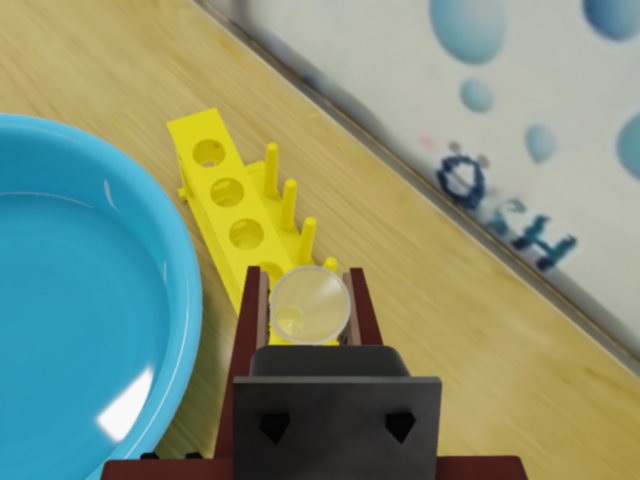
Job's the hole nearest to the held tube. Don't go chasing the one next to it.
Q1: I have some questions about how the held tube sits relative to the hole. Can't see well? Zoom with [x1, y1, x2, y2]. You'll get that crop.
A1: [240, 270, 340, 370]
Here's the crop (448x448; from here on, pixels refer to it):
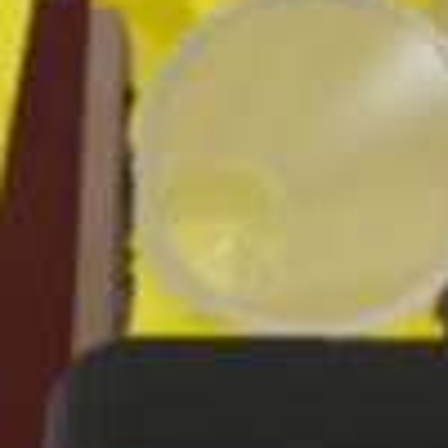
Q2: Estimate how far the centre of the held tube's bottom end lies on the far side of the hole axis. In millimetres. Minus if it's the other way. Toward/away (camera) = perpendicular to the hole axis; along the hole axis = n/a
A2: -0.1
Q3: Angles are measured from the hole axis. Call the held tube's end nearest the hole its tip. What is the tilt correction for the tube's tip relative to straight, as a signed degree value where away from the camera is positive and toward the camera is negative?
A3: -15°
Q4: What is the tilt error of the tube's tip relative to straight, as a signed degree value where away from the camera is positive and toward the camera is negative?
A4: +15°
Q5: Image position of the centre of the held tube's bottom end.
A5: (217, 235)
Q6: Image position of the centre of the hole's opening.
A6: (218, 246)
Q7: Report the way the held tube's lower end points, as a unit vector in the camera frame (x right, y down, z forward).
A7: [-0.08, 0.16, 0.98]
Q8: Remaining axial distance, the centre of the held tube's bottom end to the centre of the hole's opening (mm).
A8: 5.3 mm
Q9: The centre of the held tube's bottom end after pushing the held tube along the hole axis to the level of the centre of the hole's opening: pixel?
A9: (215, 246)
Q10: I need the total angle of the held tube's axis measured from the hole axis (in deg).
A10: 15 degrees
